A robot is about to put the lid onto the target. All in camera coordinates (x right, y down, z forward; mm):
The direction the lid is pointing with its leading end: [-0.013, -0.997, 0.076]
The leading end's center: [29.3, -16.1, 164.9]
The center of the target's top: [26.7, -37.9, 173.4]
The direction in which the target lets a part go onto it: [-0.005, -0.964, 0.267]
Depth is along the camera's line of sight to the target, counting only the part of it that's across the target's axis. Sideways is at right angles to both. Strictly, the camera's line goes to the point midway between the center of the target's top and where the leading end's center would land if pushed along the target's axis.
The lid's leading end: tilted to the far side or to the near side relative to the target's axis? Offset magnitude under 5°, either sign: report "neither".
near side
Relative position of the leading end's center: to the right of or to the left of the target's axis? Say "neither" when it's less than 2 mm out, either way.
right
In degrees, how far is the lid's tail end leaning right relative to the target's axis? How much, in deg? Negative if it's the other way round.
-1
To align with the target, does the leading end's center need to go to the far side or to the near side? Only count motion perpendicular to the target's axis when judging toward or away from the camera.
far side
